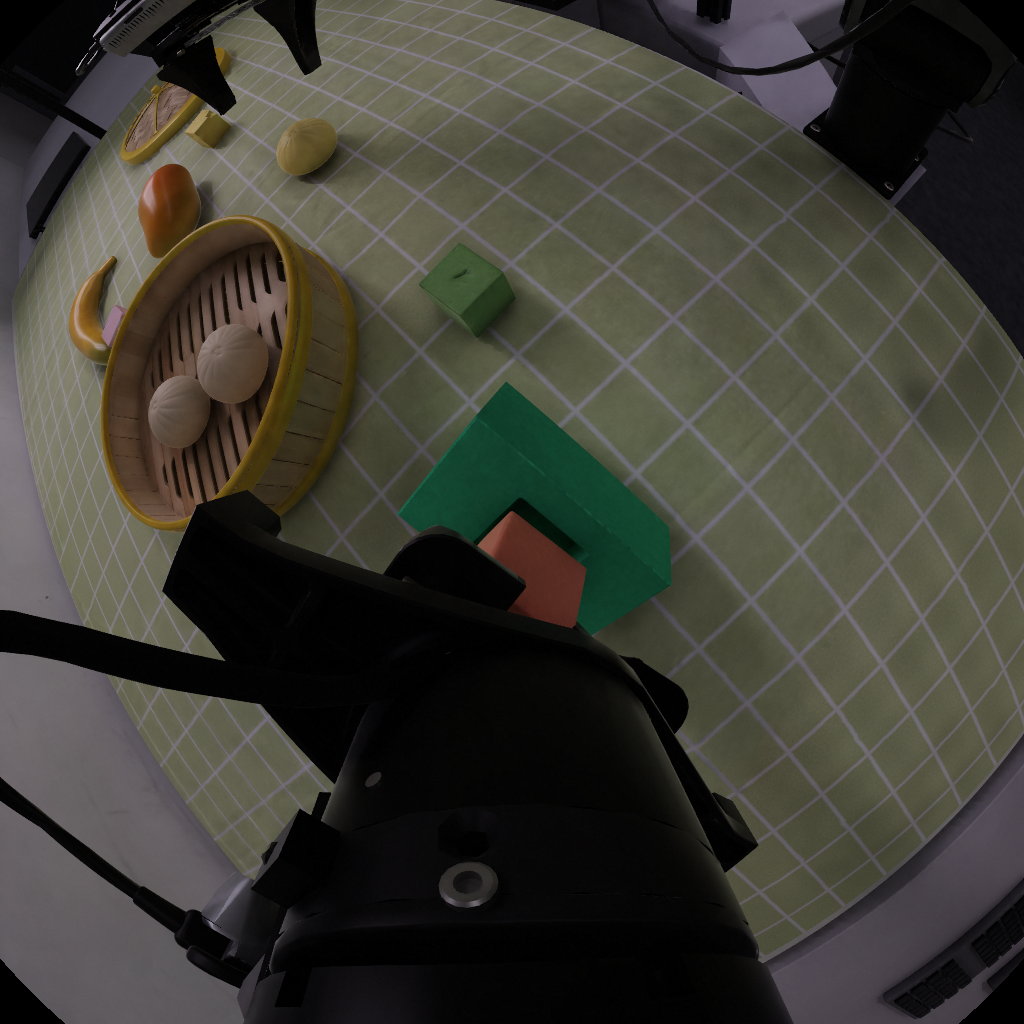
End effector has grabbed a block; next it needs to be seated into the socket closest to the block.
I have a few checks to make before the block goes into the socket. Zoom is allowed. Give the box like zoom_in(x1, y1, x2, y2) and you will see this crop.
zoom_in(410, 410, 640, 640)
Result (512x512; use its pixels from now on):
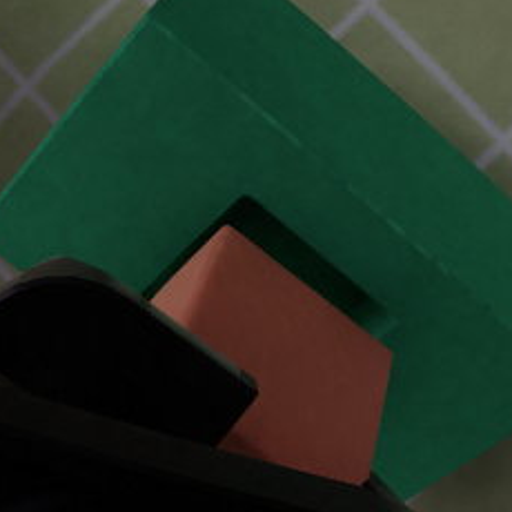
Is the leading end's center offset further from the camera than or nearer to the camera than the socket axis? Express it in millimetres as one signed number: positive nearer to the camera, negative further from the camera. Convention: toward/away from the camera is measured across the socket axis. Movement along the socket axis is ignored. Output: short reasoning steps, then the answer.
Leading end at [246, 349], socket at [258, 315]
Gap along the axis ≈ 17.6 mm
Pushed straight in, it lands at [269, 287]
Its miss has a component of 29.8 px nearer to the camera
Scale that way ≈ 4.35 px/mm
Offset = 29.8 / 4.35 = 6.9 mm
Final answer: 6.9
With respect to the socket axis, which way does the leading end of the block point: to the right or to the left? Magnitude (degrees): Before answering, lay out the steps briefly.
Leading end at [246, 349]
10 mm back along its center line: [231, 389]
If it were straight, that would be at [232, 389]
The difference has a component of 0.1 px to the left
At about 6.39 px/mm, that's 0.1 / 6.39 = 0.0 mm
Its back end leans asin(0.0 / 10) = 0° that way
Final answer: 0°
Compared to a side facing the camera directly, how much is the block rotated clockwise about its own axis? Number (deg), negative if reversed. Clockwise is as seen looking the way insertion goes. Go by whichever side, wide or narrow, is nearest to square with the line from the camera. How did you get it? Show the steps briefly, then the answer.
Across its leading end, its midline runs from [163, 286] to [326, 409]
Square to the camera, that would run from [147, 313] to [345, 385]
So it's rolled about 22° clockwise
Final answer: 22
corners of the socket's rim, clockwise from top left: [124, 308], [245, 191], [401, 322], [270, 420]
